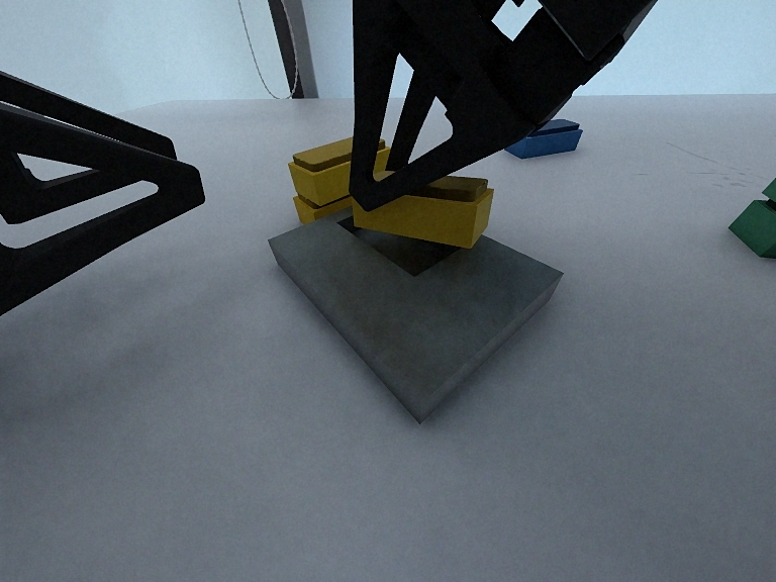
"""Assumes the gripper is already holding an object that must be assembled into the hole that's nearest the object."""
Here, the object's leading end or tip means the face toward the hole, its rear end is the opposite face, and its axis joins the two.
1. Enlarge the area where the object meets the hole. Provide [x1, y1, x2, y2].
[260, 130, 610, 480]
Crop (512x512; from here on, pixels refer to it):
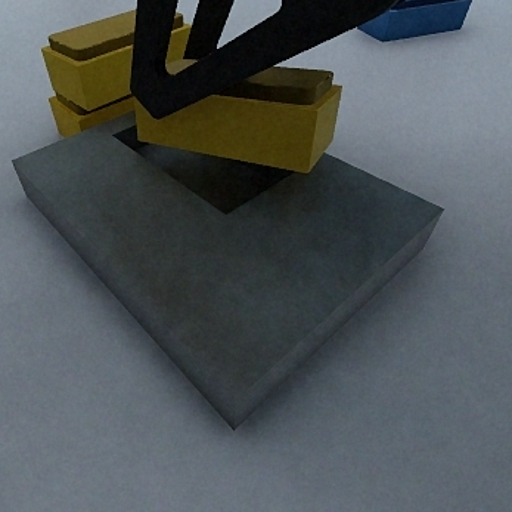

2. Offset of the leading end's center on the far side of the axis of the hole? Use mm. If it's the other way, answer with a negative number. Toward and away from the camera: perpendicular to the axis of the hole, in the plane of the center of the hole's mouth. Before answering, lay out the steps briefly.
Leading end at (233, 140), hole at (198, 150)
Gap along the axis ≈ 6.6 mm
Pushed straight in, it lands at (233, 156)
Its miss has a component of 6.2 px nearer to the camera
Scale that way ≈ 1.45 px/mm
Offset = 6.2 / 1.45 = 4.3 mm
Answer: -4.3

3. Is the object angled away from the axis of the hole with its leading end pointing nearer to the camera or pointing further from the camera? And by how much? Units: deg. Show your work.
Leading end at (233, 140)
10 mm back along its center line: (234, 113)
If it were straight, that would be at (234, 115)
The difference has a component of 2.7 px further from the camera
At about 1.38 px/mm, that's 2.7 / 1.38 = 2.0 mm
Its rear end leans asin(2.0 / 10) = 12° that way, so its leading end points nearer to the camera
Answer: nearer, 12°

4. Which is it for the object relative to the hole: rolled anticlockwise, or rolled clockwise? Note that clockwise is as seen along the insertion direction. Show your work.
Across its leading end, its midline runs from (160, 128) to (321, 156)
Matched to the hole, that would run from (179, 121) to (305, 167)
So it's rolled about 21° anticlockwise
Answer: anticlockwise

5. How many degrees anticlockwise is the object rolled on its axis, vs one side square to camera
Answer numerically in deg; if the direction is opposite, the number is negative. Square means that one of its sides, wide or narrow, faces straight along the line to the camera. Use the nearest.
-24

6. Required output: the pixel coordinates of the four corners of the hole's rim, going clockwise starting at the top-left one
(111, 135), (179, 105), (299, 168), (225, 215)

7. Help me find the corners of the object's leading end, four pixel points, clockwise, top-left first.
(137, 140), (181, 117), (332, 141), (308, 173)

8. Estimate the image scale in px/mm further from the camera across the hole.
1.4

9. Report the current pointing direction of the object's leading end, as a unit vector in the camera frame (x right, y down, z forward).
[0.02, 0.84, 0.55]
